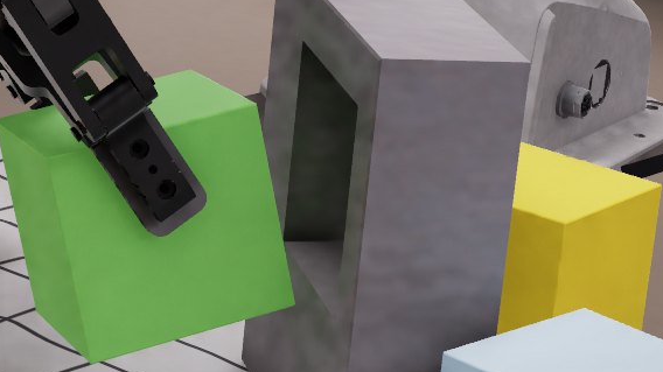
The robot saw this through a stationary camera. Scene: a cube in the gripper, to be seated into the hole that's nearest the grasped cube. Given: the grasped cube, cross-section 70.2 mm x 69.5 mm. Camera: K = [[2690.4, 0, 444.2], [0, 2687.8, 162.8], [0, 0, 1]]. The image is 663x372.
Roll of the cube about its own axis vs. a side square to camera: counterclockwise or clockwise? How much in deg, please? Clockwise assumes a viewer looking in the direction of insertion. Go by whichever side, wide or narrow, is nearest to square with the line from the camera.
clockwise, 16 degrees
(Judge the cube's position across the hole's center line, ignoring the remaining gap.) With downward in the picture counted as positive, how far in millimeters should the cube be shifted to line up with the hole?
-2.7 mm
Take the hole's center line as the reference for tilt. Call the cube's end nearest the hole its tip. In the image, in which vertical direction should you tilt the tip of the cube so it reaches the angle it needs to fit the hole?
Down
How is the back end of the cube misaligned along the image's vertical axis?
Tilted down
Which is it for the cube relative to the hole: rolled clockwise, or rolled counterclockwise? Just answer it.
counterclockwise
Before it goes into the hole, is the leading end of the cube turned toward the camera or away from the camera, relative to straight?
away
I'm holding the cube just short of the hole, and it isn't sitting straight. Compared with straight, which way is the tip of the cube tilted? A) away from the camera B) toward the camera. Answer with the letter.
A
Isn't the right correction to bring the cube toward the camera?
Yes
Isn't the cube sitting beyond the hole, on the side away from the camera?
Yes
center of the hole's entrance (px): [318, 176]
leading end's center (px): [242, 184]
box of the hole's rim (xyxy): [283, 39, 358, 320]
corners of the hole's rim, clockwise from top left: [302, 39], [358, 105], [335, 320], [283, 241]
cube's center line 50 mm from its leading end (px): [100, 222]
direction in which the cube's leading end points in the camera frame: [0.91, -0.25, 0.33]
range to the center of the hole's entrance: 88.8 cm
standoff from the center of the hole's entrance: 20.8 mm
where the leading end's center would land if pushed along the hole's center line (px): [302, 184]
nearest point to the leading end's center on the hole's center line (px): [257, 176]
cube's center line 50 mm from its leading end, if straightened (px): [94, 182]
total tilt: 16 degrees
